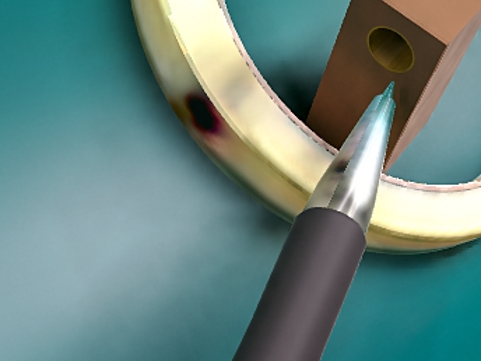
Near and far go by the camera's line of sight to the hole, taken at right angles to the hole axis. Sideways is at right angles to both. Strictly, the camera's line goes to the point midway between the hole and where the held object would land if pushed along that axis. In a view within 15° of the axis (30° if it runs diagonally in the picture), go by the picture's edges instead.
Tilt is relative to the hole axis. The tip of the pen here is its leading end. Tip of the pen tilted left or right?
Left
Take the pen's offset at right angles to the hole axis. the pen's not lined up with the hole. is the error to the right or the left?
to the right
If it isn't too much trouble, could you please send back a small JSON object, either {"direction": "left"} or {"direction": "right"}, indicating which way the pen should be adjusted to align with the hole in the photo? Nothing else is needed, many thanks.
{"direction": "left"}
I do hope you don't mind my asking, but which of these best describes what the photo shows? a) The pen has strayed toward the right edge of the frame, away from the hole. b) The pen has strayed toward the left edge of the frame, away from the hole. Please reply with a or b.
a
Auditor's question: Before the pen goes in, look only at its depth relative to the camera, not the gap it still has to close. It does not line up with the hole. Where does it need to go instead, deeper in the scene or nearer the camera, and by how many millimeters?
Nearer the camera, 1.7 mm
